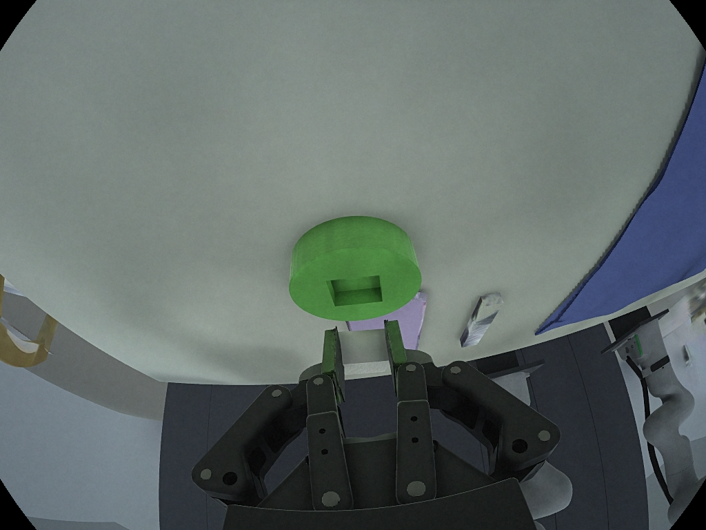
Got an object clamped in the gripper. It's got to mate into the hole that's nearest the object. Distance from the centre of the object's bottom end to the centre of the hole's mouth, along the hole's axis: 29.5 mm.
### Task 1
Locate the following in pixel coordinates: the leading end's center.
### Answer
(360, 338)

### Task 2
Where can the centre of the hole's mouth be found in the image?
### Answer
(356, 291)

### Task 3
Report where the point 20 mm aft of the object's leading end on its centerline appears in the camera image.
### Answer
(363, 368)

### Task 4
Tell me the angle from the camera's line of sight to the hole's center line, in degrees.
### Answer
58°

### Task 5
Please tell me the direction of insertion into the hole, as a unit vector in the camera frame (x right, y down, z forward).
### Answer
[-0.07, -0.79, 0.61]

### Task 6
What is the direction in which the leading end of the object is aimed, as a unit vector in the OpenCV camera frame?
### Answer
[-0.10, -0.82, 0.57]

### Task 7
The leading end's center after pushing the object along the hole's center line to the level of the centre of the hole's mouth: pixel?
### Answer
(356, 299)

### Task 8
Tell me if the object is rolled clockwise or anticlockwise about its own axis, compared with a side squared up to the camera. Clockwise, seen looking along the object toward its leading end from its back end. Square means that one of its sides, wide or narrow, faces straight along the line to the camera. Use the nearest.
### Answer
Clockwise

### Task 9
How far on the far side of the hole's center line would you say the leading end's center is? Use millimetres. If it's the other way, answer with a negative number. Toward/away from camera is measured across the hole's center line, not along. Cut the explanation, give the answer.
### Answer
9.3

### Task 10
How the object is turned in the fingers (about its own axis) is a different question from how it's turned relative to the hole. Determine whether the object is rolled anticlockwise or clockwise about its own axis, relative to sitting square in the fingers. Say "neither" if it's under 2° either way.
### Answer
Clockwise

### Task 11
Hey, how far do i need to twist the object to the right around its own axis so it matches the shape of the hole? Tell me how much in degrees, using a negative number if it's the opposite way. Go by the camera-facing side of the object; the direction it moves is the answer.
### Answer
-8

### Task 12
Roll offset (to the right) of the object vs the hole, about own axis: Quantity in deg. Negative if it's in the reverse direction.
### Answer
8

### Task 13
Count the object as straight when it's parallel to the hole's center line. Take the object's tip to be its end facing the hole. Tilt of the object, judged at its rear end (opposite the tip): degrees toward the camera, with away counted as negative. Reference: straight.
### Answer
-3°
